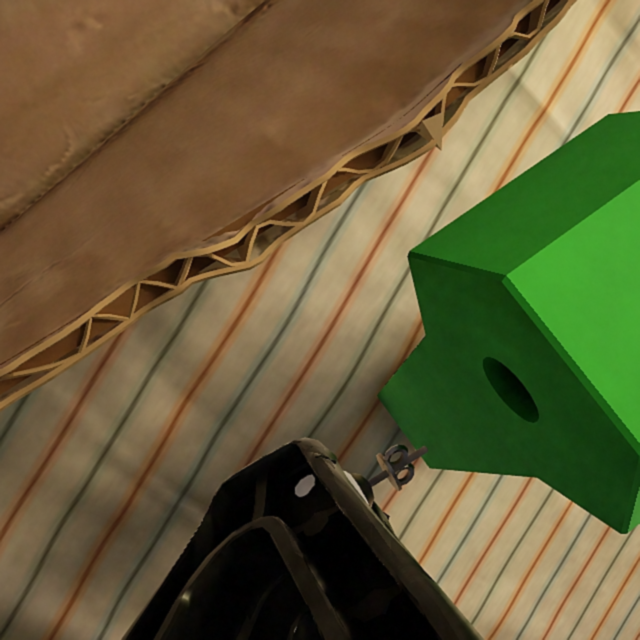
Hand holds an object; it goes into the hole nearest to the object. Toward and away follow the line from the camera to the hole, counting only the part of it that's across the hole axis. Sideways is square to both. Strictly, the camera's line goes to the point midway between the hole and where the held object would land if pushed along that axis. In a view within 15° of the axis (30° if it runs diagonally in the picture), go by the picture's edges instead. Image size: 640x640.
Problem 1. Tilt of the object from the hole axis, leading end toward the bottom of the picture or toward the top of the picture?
down
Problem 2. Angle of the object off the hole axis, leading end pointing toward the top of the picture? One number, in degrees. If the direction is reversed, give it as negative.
-5
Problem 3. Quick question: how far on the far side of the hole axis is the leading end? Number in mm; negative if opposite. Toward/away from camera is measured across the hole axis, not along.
4
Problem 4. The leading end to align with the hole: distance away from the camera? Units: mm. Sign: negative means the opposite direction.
-4
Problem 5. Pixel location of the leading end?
(427, 447)
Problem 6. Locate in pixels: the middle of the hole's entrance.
(509, 389)
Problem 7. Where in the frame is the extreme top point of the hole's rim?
(484, 358)
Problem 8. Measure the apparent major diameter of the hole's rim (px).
82 px
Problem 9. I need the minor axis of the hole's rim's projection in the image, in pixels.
26 px
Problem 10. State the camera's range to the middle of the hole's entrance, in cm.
8.0 cm
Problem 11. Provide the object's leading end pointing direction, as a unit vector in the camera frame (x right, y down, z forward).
[0.86, -0.49, 0.17]
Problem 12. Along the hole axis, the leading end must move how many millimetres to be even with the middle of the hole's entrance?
11 mm
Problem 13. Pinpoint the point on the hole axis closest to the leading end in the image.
(434, 446)
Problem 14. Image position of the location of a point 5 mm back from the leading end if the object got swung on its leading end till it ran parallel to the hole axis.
(393, 473)
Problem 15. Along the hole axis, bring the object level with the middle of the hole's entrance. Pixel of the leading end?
(499, 393)
